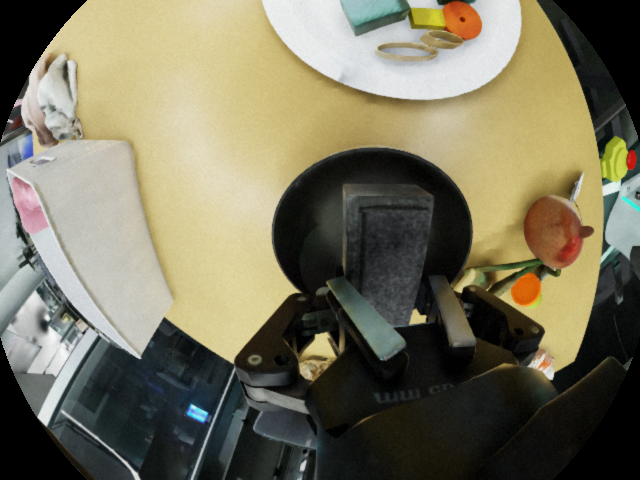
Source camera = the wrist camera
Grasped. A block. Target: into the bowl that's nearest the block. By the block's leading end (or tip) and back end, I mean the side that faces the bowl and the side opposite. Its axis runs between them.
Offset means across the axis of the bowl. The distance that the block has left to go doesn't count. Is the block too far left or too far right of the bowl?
right
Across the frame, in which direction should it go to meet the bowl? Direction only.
left
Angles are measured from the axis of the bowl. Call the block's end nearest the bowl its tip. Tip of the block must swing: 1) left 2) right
2
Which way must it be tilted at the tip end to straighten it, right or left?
right
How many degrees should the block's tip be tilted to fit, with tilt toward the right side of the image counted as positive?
9°
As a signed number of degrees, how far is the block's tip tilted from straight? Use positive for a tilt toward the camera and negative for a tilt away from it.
-9°
